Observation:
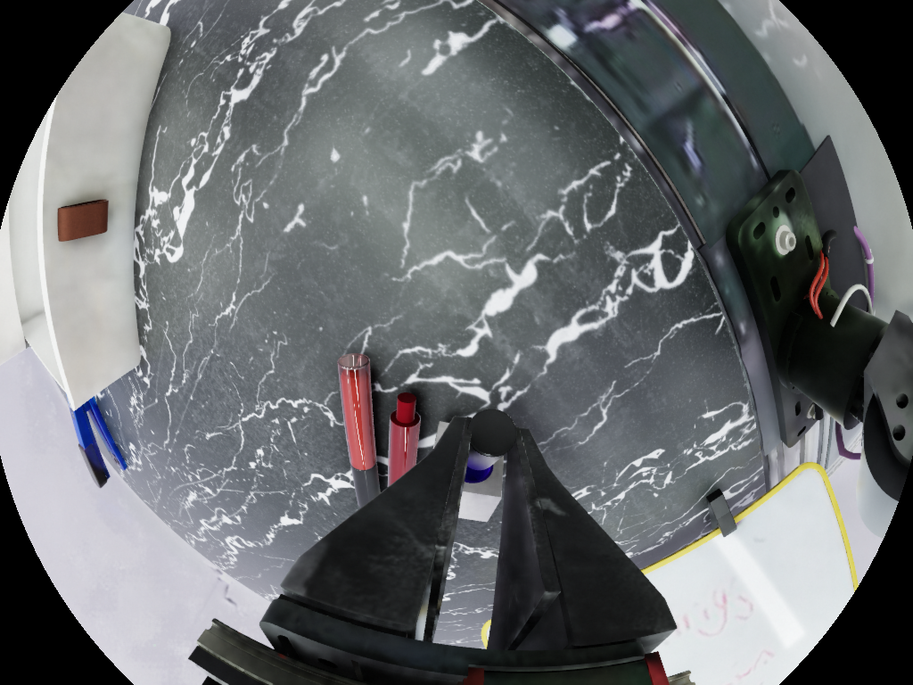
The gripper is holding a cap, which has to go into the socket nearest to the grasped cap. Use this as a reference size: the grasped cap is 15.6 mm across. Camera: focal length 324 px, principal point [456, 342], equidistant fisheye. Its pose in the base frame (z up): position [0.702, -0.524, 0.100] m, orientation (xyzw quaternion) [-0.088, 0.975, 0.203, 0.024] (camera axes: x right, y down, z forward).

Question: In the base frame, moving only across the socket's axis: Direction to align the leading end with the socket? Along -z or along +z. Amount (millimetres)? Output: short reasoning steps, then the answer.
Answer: Move right ≈ -1.7 mm, along [-0.98, 0.04, 0.18]
Move to the far side ≈ -0.2 mm, along [-0.19, -0.22, -0.96]
z: -1.7 × 0.18 + -0.2 × -0.96 = -0.1 mm
Final answer: -z, 0.1 mm
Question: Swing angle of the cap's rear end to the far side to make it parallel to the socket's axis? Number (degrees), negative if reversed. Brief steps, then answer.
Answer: If it were straight, the cap would be seen about 35° from end-on
It's seen about 11° from end-on
Its rear end leans 35 - 11 = 24° to the near side, so its leading end points to the far side
Final answer: 24
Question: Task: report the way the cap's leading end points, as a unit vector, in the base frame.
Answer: [-0.03, 0.79, -0.61]
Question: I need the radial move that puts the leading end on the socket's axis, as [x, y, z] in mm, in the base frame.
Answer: [1.7, 0.0, -0.1]
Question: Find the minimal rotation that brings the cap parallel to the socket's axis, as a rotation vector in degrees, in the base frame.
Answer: [25, 0, -2]
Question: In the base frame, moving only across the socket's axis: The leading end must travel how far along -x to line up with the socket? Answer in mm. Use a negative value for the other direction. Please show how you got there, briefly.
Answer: Move right ≈ -1.7 mm, along [-0.98, 0.04, 0.18]
Move to the far side ≈ -0.2 mm, along [-0.19, -0.22, -0.96]
x: -1.7 × -0.98 + -0.2 × -0.19 = 1.7 mm
Final answer: -1.7
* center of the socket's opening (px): [470, 463]
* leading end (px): [478, 452]
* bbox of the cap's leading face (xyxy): [460, 434, 496, 470]
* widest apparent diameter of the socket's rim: 40 px
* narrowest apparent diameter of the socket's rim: 33 px
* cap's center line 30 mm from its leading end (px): [488, 438]
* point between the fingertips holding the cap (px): [483, 457]
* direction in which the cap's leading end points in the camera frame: [-0.04, 0.48, 0.88]
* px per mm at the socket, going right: 2.2
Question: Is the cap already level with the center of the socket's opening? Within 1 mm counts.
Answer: no
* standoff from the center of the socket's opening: 9.7 mm
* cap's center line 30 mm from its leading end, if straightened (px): [494, 406]
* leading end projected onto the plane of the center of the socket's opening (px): [474, 464]
